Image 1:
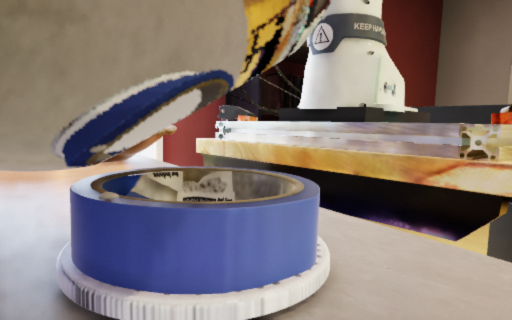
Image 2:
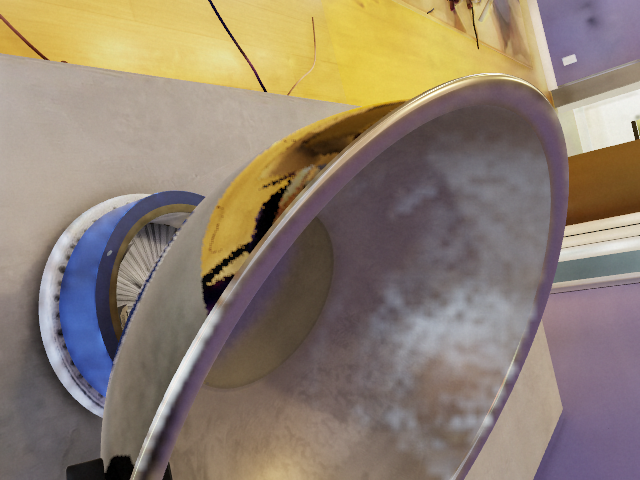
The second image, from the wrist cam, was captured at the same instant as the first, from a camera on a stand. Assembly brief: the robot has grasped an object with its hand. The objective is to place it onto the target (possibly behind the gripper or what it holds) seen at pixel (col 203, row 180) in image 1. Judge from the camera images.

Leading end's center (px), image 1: (197, 104)
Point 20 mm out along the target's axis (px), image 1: (204, 130)
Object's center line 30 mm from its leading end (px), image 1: (153, 29)
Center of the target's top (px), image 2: (199, 297)
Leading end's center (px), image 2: (264, 299)
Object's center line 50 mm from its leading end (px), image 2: (357, 360)
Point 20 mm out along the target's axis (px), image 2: (232, 291)
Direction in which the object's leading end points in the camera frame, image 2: [-0.71, -0.35, 0.61]
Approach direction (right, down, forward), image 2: [-0.80, 0.19, 0.57]
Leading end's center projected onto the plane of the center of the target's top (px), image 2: (213, 307)
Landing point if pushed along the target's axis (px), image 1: (196, 184)
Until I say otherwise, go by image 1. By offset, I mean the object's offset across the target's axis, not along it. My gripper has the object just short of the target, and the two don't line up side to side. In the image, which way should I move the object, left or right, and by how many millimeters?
Right, 2.6 mm
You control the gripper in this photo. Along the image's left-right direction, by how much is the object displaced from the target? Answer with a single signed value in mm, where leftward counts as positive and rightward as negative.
+2.6 mm
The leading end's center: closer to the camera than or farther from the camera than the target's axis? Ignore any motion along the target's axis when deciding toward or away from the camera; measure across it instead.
Closer
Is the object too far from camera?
No
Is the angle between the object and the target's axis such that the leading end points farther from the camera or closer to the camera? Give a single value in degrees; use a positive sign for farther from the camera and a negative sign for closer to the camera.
+5
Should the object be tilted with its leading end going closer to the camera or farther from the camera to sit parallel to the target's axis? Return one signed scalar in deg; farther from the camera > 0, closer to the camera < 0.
-5
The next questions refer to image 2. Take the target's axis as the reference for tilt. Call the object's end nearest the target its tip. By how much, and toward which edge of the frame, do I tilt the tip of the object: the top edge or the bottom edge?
31° toward the bottom edge
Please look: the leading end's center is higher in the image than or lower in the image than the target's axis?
Lower
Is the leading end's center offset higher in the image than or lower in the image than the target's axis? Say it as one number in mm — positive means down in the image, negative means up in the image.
+5.3
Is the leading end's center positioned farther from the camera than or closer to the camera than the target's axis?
Farther
